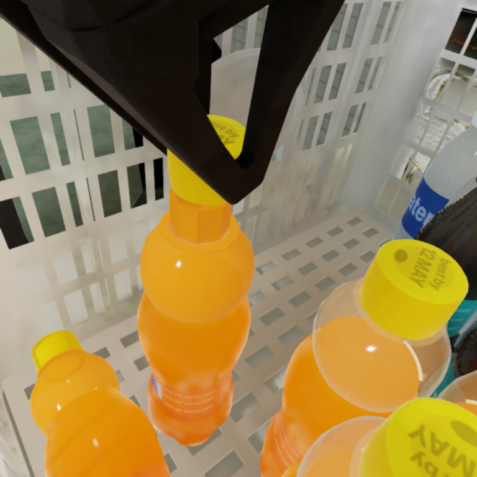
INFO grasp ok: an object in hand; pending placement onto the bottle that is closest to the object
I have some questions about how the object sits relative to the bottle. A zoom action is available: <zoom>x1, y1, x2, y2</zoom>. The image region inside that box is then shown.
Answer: <zoom>130, 110, 280, 260</zoom>
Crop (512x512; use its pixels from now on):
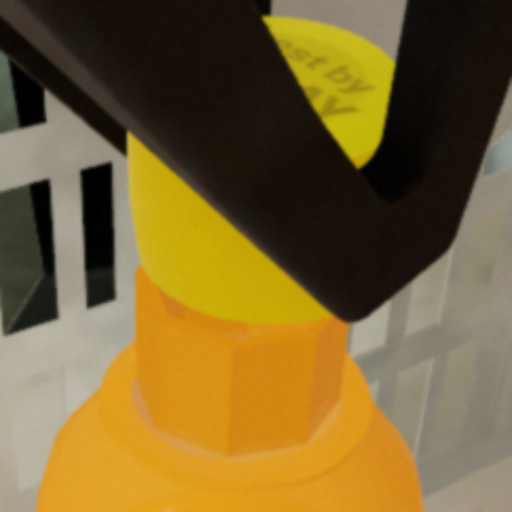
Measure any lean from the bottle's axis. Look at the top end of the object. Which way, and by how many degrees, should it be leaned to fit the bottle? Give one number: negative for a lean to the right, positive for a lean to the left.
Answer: -3°
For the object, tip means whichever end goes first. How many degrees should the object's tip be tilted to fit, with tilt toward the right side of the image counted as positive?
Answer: -3°
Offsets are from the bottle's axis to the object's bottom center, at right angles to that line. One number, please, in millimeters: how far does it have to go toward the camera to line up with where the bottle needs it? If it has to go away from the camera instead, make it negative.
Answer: +0.9 mm
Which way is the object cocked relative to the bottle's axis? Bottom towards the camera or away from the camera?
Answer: Away
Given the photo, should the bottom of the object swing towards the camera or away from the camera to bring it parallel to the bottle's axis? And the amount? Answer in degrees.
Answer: Towards, 2°
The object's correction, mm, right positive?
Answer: -2.4 mm
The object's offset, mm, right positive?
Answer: 2.4 mm
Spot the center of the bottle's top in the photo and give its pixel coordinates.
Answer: [244, 281]
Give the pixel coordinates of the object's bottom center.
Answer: [270, 241]
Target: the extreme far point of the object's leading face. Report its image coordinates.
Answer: [273, 169]
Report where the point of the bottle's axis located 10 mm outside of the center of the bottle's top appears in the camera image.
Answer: [249, 200]
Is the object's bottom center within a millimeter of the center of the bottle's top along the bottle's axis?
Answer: No
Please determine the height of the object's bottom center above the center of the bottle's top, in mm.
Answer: 4.6 mm
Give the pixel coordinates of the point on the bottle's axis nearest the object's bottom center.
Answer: [246, 244]
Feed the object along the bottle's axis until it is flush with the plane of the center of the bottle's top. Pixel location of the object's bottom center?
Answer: [267, 277]
